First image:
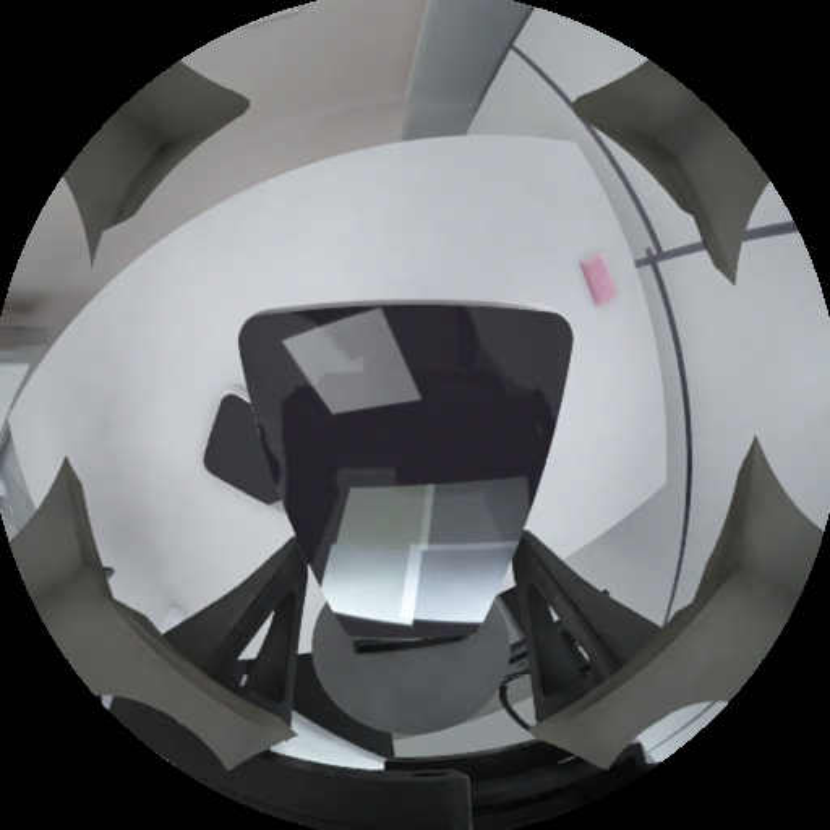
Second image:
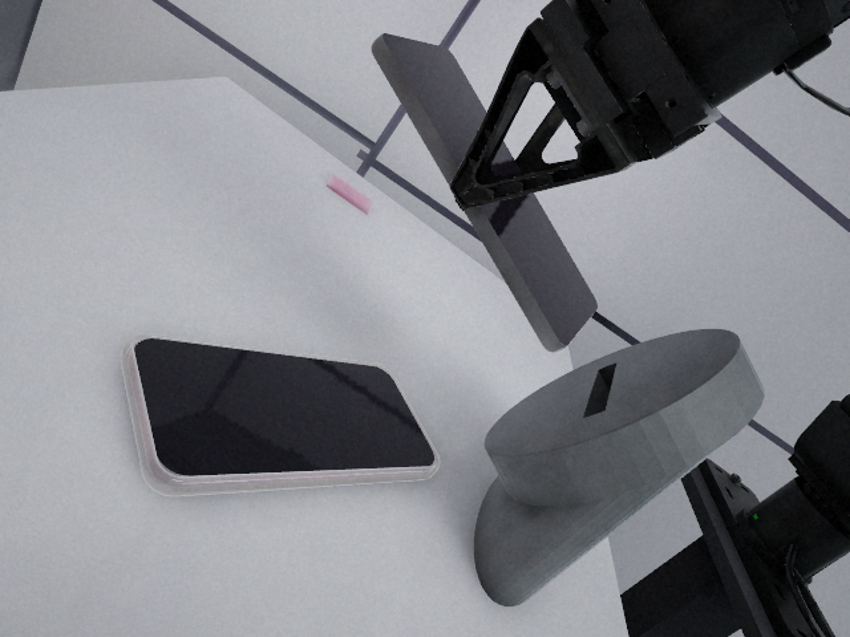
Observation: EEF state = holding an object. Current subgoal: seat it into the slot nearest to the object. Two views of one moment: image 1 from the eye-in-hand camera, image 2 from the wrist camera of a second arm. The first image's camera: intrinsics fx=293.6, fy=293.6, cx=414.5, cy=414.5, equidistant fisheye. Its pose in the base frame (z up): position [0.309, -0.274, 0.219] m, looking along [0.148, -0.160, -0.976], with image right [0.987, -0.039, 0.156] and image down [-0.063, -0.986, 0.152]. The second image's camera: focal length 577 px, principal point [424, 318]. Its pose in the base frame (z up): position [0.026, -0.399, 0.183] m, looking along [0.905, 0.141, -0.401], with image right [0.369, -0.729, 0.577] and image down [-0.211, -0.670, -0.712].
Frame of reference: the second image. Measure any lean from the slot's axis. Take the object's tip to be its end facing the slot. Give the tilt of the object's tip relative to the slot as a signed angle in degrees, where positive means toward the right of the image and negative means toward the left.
+3°

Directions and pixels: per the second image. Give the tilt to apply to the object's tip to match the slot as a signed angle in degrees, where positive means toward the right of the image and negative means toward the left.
-3°

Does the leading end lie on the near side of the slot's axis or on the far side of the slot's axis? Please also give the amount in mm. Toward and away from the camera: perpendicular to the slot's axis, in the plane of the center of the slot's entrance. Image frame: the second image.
Near side, 1.0 mm

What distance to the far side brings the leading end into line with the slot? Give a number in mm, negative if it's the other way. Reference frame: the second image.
1.0

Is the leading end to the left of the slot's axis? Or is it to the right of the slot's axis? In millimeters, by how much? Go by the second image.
Right, 2.0 mm

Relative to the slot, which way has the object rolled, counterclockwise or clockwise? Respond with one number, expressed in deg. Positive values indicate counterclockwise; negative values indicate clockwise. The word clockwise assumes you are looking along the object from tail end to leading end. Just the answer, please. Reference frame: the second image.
-8

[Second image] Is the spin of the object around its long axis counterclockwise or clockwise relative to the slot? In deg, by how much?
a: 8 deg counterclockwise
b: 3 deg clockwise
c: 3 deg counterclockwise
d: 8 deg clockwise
d
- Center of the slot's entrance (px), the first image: [411, 641]
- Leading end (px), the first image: [411, 632]
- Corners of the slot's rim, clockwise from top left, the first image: [352, 639], [465, 624], [469, 638], [353, 653]
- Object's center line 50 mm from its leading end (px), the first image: [410, 596]
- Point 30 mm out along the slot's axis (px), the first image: [411, 629]
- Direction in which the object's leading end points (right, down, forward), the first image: [0.00, 0.88, 0.47]
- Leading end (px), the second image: [577, 330]
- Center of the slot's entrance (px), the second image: [601, 387]
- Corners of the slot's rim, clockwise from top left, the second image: [598, 369], [616, 362], [605, 410], [582, 418]
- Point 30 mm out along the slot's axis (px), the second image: [575, 335]
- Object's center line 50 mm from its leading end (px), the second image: [527, 245]
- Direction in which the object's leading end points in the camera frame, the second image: [0.51, 0.86, 0.01]
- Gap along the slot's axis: 32.3 mm
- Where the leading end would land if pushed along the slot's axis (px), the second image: [605, 386]
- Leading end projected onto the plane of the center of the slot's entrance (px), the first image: [410, 644]
